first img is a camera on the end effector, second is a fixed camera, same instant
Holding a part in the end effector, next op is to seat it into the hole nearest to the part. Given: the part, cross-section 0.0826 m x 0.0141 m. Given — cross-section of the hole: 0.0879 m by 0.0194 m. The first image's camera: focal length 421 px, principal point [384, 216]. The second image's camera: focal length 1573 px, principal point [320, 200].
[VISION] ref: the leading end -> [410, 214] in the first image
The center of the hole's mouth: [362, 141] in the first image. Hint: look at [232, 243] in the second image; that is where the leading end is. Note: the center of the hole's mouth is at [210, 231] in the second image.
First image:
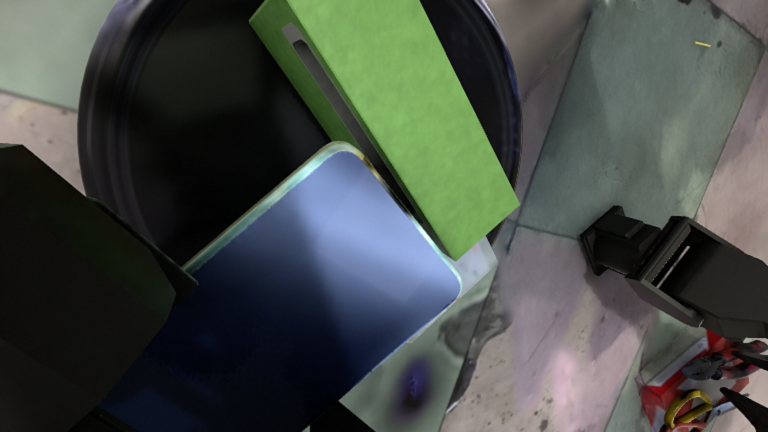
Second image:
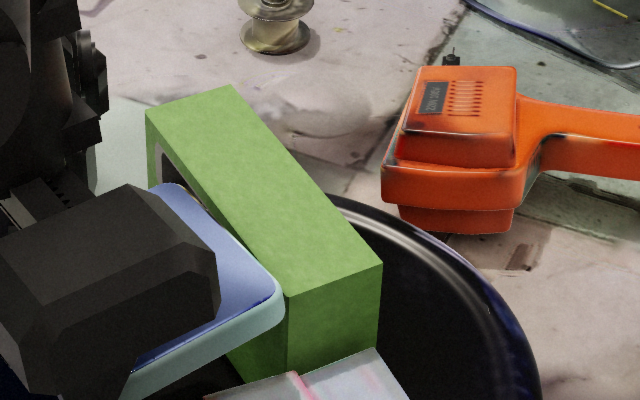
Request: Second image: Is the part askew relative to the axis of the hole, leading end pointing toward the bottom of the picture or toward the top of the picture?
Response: up

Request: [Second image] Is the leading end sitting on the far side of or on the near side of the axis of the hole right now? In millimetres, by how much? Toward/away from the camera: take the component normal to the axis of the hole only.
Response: near side, 34 mm

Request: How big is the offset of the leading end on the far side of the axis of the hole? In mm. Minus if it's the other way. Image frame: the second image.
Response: -34

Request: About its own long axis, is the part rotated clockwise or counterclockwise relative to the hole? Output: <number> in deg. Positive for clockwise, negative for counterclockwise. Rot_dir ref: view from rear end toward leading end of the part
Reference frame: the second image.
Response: -4.0

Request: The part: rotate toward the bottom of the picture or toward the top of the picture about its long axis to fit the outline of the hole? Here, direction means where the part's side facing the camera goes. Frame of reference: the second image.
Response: down

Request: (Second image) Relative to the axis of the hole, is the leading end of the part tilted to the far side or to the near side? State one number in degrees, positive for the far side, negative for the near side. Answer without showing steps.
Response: -1.9
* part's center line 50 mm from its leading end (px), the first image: [313, 297]
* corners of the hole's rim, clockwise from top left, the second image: [161, 148], [263, 283], [262, 321], [162, 185]
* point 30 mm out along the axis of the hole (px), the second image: [139, 256]
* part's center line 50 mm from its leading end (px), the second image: [113, 305]
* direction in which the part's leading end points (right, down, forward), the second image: [0.83, -0.43, 0.36]
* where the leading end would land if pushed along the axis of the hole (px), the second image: [244, 239]
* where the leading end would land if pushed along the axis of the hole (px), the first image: [420, 206]
